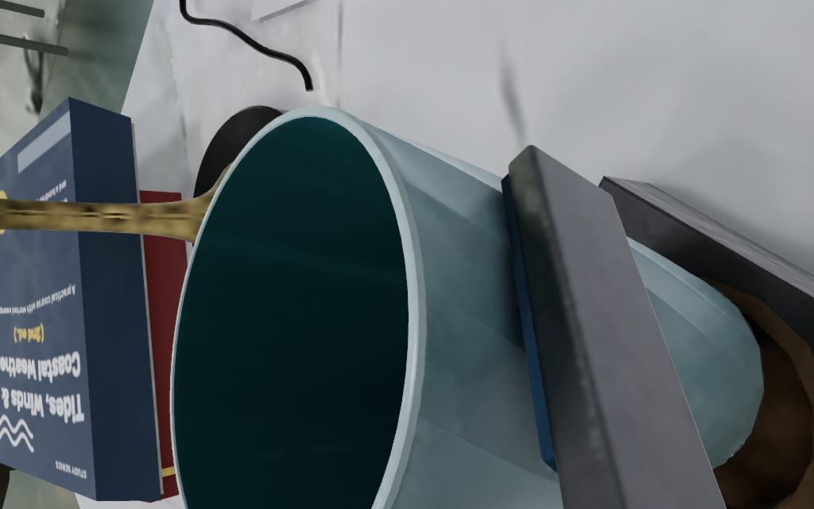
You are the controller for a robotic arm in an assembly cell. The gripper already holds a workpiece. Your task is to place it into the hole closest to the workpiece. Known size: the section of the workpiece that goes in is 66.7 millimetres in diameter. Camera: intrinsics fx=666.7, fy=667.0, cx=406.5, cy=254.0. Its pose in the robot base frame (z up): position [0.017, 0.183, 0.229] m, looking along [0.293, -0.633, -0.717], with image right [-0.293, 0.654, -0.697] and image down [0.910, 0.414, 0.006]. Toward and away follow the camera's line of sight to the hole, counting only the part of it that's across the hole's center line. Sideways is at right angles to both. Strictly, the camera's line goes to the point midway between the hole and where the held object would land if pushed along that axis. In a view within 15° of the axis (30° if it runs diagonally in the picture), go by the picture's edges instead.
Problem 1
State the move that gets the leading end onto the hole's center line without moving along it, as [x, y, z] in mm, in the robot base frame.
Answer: [9.6, 7.6, 0.0]
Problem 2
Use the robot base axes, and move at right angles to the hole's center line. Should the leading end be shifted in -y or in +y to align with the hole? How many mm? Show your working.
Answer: Move down in the image ≈ 11.9 mm, along [0.62, 0.78, 0.00]
Move away from the camera ≈ 2.8 mm, along [0.78, -0.62, 0.00]
y: 11.9 × 0.78 + 2.8 × -0.62 = 7.5 mm
So: +y, 7.5 mm
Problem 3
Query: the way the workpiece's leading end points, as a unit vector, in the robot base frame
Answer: [0.09, 0.18, -0.98]
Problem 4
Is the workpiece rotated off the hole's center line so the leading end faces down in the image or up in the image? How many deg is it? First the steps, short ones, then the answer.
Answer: Leading end at (659, 372)
50 mm back along its center line: (548, 364)
If it were straight, that would be at (568, 401)
The difference has a component of 41.6 px up in the image
At about 4.32 px/mm, that's 41.6 / 4.32 = 9.6 mm
Its tail end leans asin(9.6 / 50) = 11° that way, so its leading end points down in the image
So: down, 11°
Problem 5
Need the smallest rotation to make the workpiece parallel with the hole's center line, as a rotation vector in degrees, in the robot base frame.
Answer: [-10, 5, 0]
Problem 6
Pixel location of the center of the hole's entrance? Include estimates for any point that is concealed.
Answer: (679, 410)
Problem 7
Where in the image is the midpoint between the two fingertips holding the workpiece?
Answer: (406, 324)
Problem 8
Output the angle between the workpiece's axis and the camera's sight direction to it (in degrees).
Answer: 30°
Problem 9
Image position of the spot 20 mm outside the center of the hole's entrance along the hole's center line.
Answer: (650, 423)
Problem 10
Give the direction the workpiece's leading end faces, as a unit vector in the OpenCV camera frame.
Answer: [0.77, 0.15, 0.62]
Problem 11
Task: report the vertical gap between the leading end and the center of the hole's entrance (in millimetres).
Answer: 7.3 mm
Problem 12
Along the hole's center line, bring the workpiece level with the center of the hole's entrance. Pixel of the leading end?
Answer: (669, 369)
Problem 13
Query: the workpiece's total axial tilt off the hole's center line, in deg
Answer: 11°
